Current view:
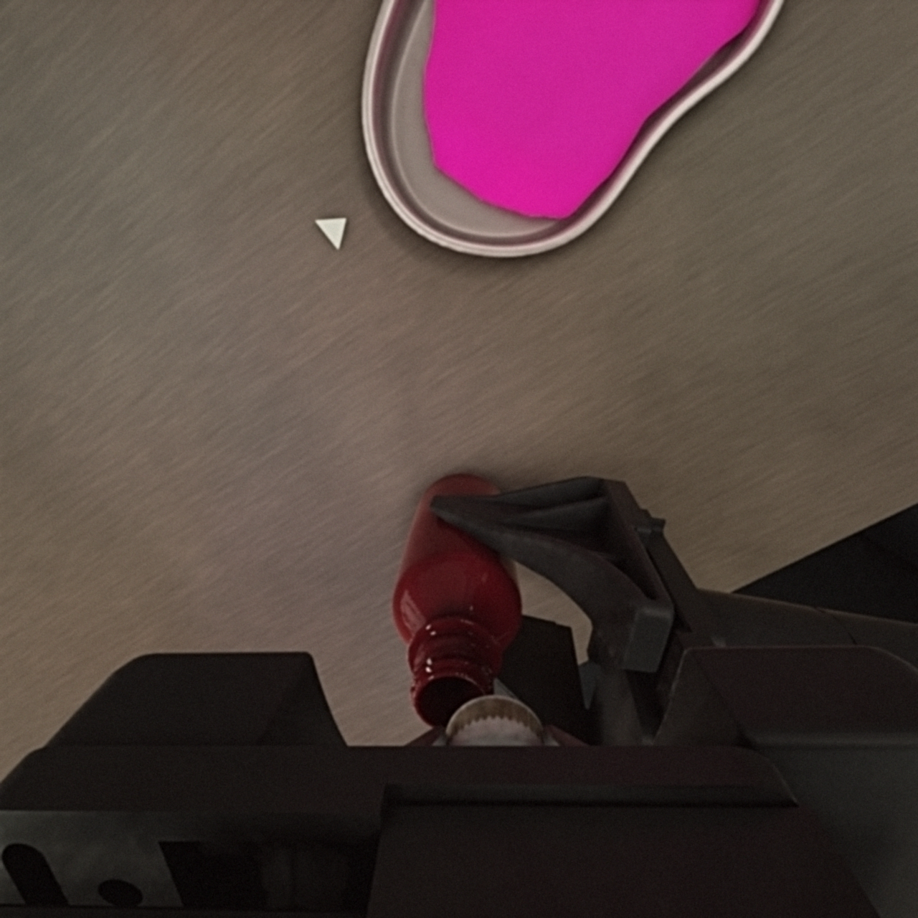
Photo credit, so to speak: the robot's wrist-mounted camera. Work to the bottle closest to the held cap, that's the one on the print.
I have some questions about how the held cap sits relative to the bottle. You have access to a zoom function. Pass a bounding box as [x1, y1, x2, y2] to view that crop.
[420, 620, 660, 860]
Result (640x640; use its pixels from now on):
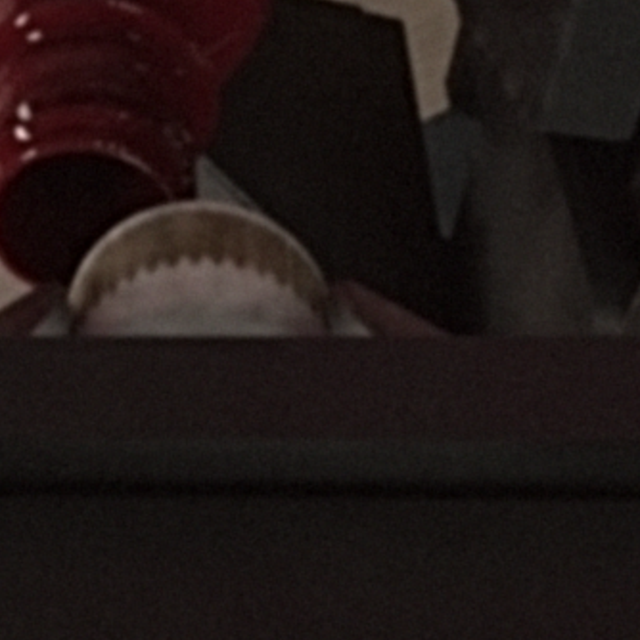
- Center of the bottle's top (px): (84, 223)
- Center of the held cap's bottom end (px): (198, 322)
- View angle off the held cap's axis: 37°
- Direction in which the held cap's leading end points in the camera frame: [0.03, -0.12, 0.99]
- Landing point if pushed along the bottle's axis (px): (196, 273)

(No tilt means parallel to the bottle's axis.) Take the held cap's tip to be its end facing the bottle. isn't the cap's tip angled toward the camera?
no

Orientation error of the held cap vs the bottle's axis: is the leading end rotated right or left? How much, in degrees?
0°

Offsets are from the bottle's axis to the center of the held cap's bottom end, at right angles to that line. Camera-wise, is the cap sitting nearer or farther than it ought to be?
farther

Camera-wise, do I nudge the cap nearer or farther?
nearer
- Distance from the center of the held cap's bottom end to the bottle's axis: 0.0152 m
